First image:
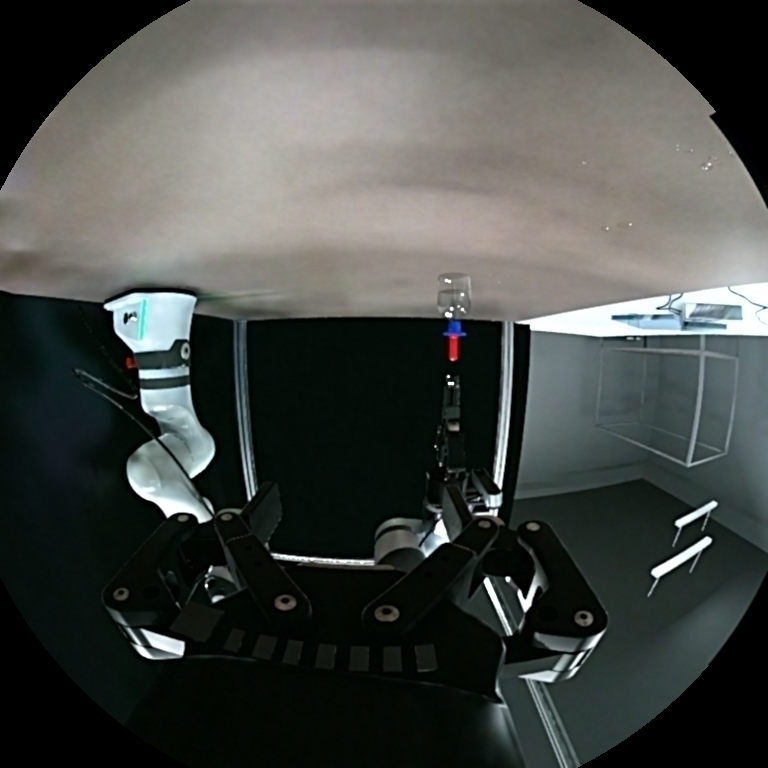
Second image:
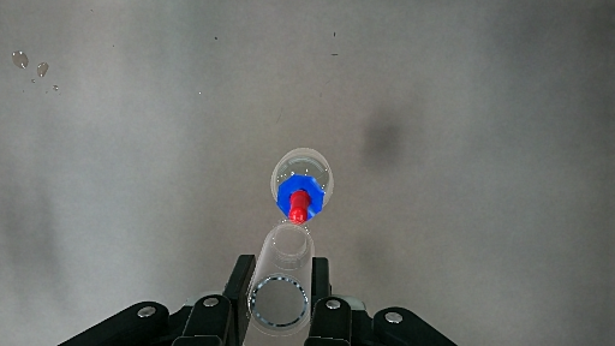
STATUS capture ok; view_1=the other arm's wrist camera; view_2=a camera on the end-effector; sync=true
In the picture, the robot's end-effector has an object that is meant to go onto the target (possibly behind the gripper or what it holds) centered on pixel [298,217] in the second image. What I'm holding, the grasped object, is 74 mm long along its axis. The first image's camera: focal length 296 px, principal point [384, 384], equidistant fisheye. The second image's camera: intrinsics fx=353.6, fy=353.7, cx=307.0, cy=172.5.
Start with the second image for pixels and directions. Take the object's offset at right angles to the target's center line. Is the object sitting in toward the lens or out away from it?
out
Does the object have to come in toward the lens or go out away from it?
in
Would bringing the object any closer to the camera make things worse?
No
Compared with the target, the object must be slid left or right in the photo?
Right
